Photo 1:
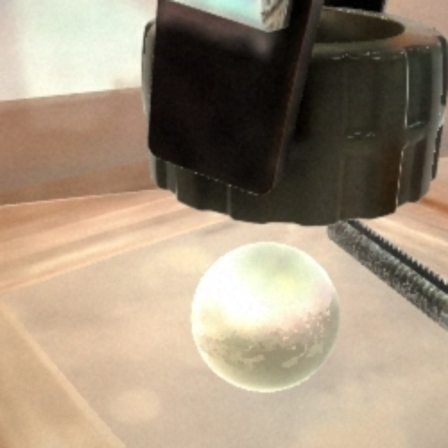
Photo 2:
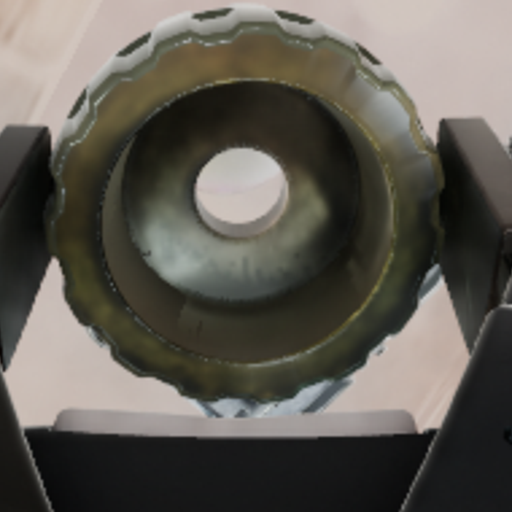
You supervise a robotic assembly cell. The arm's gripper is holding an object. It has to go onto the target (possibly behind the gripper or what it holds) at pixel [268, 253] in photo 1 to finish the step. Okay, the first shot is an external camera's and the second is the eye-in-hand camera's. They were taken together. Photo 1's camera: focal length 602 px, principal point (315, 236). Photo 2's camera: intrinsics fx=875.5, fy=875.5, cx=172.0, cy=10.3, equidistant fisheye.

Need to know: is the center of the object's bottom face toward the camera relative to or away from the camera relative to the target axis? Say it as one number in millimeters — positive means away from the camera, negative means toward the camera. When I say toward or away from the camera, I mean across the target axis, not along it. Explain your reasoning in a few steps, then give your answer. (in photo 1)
Leading end at (293, 164), target at (268, 253)
Gap along the axis ≈ 22.8 mm
Pushed straight on, it lands at (289, 255)
Its miss has a component of 1.6 px toward the camera
Scale that way ≈ 2.14 px/mm
Offset = 1.6 / 2.14 = 0.7 mm
Final answer: -0.7
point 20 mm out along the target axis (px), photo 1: (270, 174)
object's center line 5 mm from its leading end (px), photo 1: (294, 142)
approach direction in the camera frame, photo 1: [-0.06, 0.88, 0.47]
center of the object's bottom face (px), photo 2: (238, 179)
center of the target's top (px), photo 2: (227, 126)
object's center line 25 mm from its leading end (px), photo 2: (247, 219)
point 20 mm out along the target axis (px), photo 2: (232, 148)
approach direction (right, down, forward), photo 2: [0.02, -0.06, 1.00]
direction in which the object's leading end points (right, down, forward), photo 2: [0.02, -0.04, 1.00]
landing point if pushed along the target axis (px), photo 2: (232, 151)
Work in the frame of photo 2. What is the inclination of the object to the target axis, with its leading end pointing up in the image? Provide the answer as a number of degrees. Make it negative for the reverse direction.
-1
